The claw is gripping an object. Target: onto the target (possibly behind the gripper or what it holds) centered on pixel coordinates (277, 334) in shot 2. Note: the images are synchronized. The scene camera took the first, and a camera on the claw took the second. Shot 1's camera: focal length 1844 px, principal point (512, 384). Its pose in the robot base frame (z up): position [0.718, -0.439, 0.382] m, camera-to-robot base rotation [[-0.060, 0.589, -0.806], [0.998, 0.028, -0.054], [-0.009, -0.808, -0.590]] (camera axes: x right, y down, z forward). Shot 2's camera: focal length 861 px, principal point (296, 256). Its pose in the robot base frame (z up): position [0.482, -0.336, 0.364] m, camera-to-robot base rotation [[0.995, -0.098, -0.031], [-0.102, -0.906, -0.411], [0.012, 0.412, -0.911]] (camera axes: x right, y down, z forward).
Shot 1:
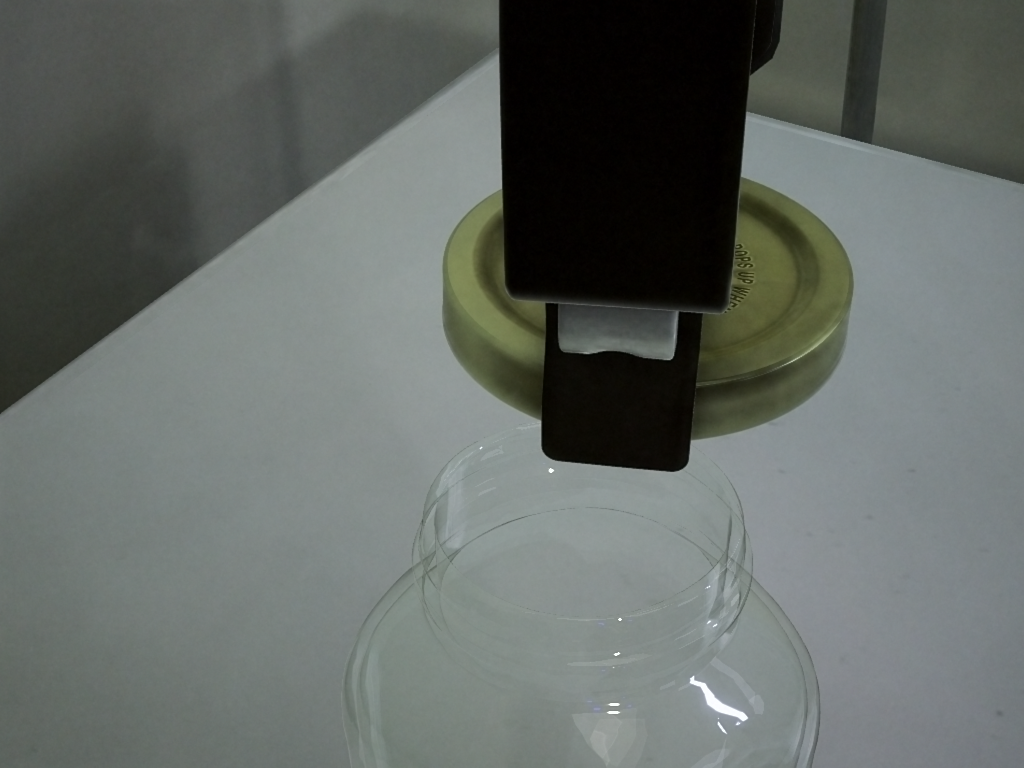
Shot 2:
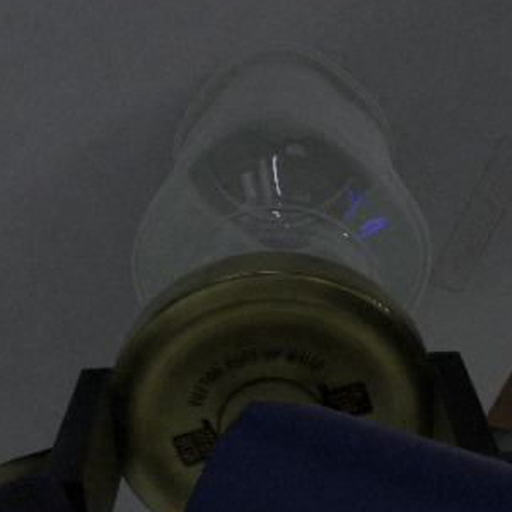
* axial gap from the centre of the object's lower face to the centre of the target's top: 42.1 mm
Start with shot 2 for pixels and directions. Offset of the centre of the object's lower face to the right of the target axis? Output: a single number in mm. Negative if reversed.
-0.6
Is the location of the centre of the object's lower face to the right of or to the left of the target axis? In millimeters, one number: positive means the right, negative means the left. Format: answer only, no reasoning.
-0.6
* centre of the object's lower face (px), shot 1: (643, 316)
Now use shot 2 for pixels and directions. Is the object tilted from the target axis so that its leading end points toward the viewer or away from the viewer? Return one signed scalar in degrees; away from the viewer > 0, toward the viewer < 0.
1
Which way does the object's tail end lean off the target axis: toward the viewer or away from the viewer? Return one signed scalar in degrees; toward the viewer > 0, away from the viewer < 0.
1
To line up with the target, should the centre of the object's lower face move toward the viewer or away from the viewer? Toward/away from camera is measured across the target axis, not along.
away
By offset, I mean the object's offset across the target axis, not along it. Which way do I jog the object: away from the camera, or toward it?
away
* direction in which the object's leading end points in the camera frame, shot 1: [-0.01, 0.80, 0.61]
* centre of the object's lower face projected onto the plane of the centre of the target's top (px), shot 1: (635, 514)
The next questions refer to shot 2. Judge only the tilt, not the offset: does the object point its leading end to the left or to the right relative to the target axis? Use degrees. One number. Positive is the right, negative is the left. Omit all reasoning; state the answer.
-1
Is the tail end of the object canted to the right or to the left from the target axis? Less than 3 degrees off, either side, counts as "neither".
neither
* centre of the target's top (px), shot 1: (582, 510)
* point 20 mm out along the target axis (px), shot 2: (276, 376)
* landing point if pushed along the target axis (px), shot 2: (275, 301)
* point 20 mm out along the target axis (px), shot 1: (584, 420)
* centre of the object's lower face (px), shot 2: (273, 395)
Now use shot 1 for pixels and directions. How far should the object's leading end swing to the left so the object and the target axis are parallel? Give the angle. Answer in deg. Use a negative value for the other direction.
-1
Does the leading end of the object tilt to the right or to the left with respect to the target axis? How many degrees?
left, 1 degree
